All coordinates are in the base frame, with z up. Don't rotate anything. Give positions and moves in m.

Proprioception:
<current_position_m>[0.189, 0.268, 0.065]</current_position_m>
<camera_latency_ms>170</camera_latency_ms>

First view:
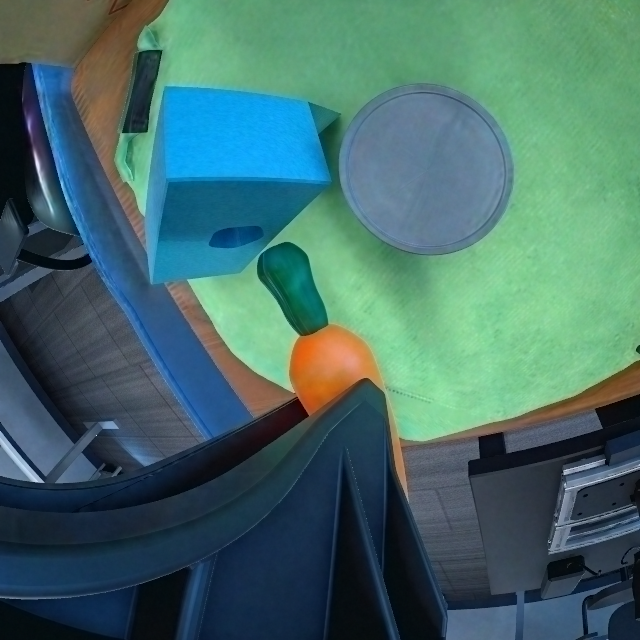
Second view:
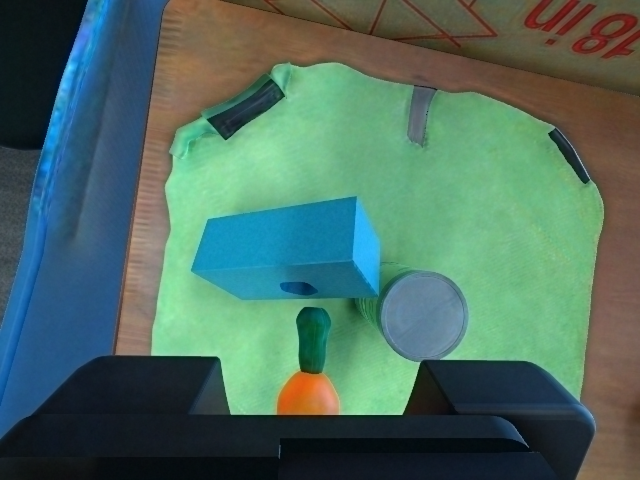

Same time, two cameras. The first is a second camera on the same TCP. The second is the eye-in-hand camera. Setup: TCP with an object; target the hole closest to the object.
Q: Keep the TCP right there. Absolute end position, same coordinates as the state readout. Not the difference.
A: [0.189, 0.268, 0.065]
